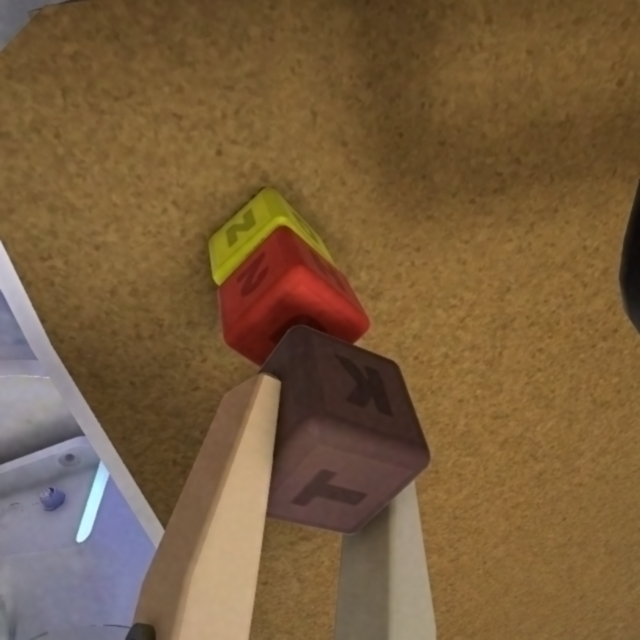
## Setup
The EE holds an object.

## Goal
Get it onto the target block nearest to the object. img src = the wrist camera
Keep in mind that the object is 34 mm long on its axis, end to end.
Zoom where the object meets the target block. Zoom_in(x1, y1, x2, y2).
zoom_in(100, 170, 430, 500)
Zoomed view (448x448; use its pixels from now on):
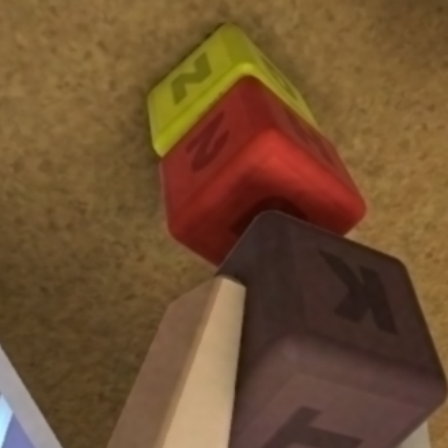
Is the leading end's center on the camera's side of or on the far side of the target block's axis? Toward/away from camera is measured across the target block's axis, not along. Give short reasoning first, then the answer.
Leading end at (292, 286), target block at (272, 226)
Gap along the axis ≈ 19.6 mm
Pushed straight on, it lands at (273, 231)
Its miss has a component of 5.7 px away from the camera
Scale that way ≈ 3.64 px/mm
Offset = 5.7 / 3.64 = 1.6 mm
So: far side
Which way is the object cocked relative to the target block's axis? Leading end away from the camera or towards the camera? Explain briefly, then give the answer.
Leading end at (292, 286)
30 mm back along its center line: (315, 413)
If it were straight, that would be at (331, 398)
The difference has a component of 10.0 px away from the camera
At about 3.95 px/mm, that's 10.0 / 3.95 = 2.5 mm
Its back end leans asin(2.5 / 30) = 5° that way, so its leading end points towards the camera
So: towards
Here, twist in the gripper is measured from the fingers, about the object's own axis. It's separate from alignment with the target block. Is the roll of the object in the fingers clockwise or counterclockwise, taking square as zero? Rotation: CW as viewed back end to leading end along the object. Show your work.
Across its leading end, its midline runs from (219, 261) to (358, 309)
Square in the fingers, that would run from (224, 255) to (353, 314)
So it's rolled about 6° counterclockwise
So: counterclockwise
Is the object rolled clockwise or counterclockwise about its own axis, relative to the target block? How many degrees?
15 deg counterclockwise
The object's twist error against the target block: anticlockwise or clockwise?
The twist error is anticlockwise.
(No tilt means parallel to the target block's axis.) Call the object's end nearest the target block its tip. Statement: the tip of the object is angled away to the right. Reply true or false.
true
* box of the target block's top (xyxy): [168, 134, 370, 305]
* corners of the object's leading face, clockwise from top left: (263, 200), (405, 257), (315, 356), (180, 315)
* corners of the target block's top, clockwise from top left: (168, 236), (273, 134), (370, 215), (271, 305)
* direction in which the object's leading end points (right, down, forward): [-0.14, -0.63, 0.77]
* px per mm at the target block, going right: 4.5
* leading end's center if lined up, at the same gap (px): (291, 280)
